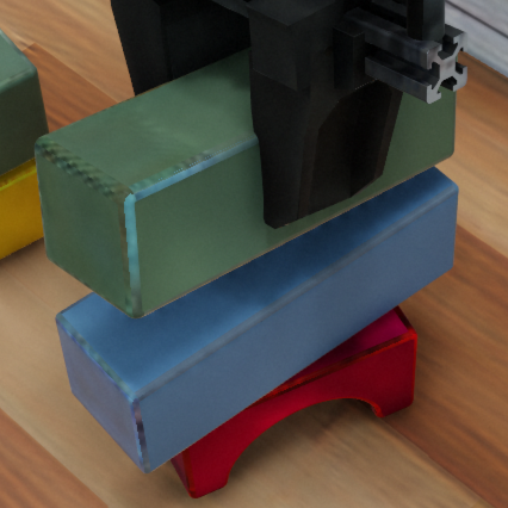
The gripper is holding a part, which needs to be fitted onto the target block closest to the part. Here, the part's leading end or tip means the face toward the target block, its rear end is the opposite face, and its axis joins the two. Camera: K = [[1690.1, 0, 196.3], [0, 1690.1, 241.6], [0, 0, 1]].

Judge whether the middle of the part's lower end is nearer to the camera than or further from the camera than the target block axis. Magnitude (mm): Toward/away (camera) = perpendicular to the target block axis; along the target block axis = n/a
0.4 mm nearer

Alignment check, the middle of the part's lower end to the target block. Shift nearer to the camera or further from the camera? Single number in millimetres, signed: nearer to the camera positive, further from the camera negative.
-0.4

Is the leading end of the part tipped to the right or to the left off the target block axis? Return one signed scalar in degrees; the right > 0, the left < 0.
-1

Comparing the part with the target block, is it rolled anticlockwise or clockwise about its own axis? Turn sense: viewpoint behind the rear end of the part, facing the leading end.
Anticlockwise

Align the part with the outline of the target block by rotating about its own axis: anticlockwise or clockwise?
Clockwise

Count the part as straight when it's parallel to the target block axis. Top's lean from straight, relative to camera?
16° away from the camera.

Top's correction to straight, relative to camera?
16° toward the camera.

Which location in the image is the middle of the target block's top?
(259, 248)

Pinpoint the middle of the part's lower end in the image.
(257, 208)

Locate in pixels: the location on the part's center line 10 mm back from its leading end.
(255, 166)

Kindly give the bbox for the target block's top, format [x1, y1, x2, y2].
[50, 111, 460, 404]

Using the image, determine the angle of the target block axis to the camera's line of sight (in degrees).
40

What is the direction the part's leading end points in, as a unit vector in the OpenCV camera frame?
[0.06, 0.83, 0.55]

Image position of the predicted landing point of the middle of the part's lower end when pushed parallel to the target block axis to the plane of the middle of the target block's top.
(260, 249)
